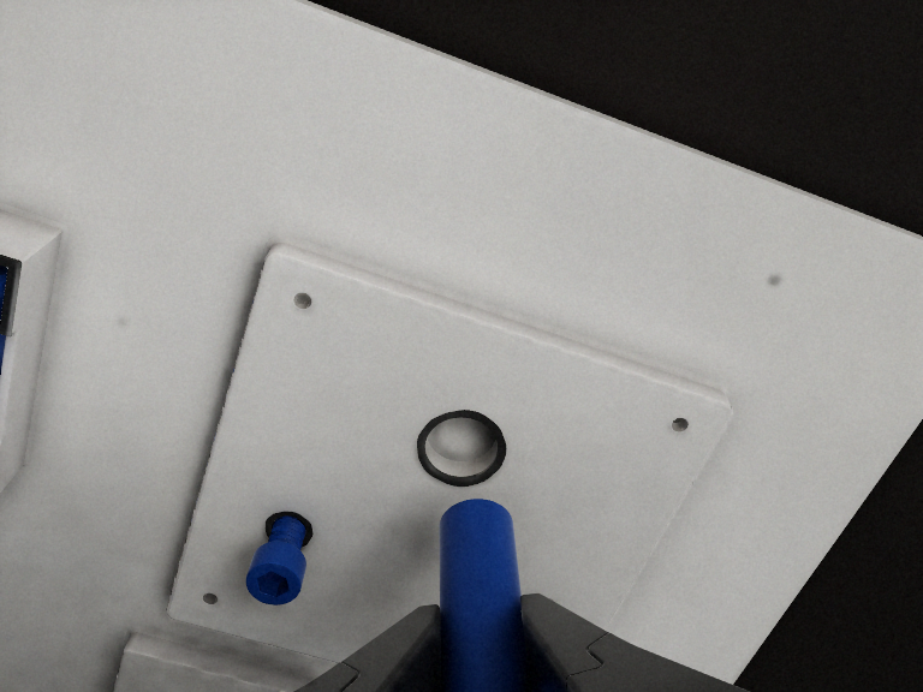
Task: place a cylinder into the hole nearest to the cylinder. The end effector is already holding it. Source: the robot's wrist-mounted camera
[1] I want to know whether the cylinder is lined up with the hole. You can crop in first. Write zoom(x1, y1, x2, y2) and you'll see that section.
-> zoom(210, 242, 660, 692)
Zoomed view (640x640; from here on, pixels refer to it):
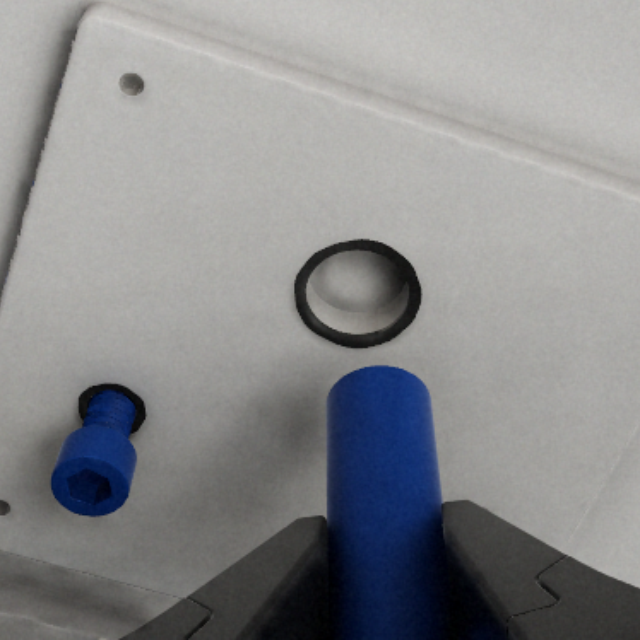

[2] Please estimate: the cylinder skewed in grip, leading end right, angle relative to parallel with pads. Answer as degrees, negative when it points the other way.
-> 0

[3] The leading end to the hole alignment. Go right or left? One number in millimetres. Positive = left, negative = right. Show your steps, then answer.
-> Leading end at (378, 403), hole at (357, 294)
Gap along the axis ≈ 19.9 mm
Pushed straight in, it lands at (377, 327)
Its miss has a component of 20.0 px right
Scale that way ≈ 6.01 px/mm
Offset = 20.0 / 6.01 = 3.3 mm
Final answer: 3.3

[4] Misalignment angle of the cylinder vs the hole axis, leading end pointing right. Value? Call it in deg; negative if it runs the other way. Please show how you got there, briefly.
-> Leading end at (378, 403)
30 mm back along its center line: (388, 562)
If it were straight, that would be at (380, 548)
The difference has a component of 7.9 px right
At about 7.59 px/mm, that's 7.9 / 7.59 = 1.0 mm
Its rear end leans asin(1.0 / 30) = 2° that way, so its leading end points left
Final answer: -2

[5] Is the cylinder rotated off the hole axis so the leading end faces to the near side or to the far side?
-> Near side

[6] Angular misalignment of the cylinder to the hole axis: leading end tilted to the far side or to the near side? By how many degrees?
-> Near side, 5°

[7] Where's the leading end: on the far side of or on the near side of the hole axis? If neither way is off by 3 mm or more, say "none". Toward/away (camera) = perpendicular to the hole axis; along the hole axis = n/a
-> Far side

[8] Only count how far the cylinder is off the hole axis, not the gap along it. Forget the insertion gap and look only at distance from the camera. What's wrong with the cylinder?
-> Too far from the camera.

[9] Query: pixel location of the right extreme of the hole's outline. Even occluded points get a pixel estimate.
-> (409, 294)

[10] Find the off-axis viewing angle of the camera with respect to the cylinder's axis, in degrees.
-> 44°

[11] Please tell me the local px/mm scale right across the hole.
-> 6.1
